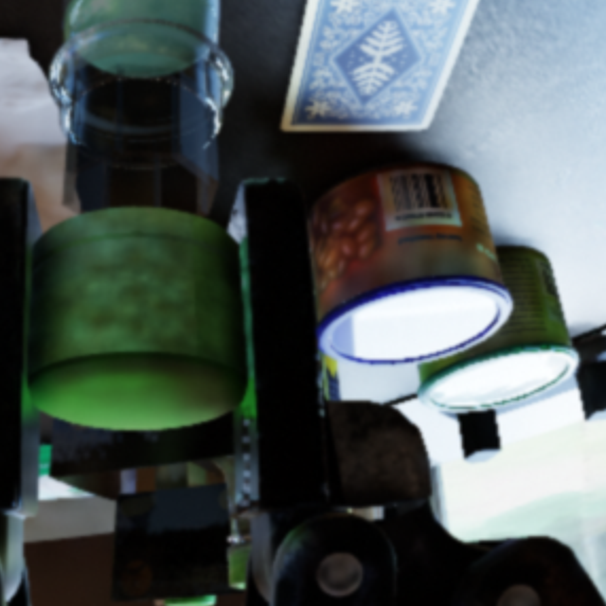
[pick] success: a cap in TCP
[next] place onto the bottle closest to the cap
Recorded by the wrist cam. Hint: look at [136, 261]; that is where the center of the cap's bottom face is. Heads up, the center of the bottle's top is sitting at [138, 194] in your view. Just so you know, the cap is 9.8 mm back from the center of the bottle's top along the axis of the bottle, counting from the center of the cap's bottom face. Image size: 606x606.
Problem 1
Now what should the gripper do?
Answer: It's lined up and straight, so guide it straight on.
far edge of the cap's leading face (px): [135, 307]
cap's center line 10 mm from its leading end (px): [136, 336]
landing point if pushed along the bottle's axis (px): [137, 194]
